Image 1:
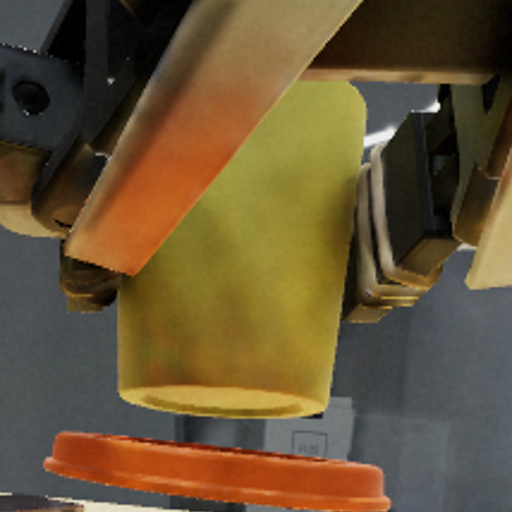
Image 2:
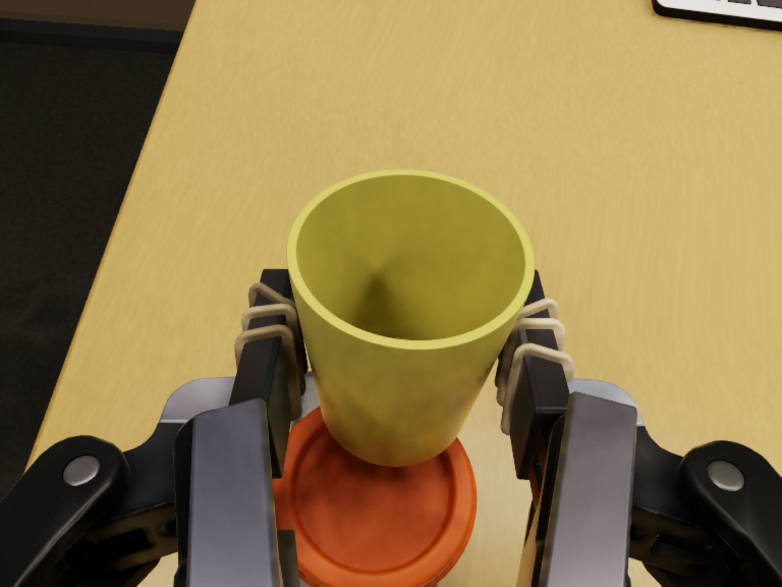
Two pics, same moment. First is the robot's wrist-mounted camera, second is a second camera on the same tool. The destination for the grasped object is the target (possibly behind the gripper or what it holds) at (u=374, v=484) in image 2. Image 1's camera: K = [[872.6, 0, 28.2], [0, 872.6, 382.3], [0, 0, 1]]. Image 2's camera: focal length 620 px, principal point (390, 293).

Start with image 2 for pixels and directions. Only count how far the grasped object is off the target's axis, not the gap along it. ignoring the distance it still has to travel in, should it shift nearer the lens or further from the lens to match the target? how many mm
nearer the lens, 19.2 mm

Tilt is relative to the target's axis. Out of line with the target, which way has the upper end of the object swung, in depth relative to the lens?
Away from the lens

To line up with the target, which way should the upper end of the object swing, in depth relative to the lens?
Toward the lens

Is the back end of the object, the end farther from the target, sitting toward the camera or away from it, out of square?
Away from it

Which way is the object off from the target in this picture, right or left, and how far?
Right, 1.9 mm

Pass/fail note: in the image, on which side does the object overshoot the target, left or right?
Right
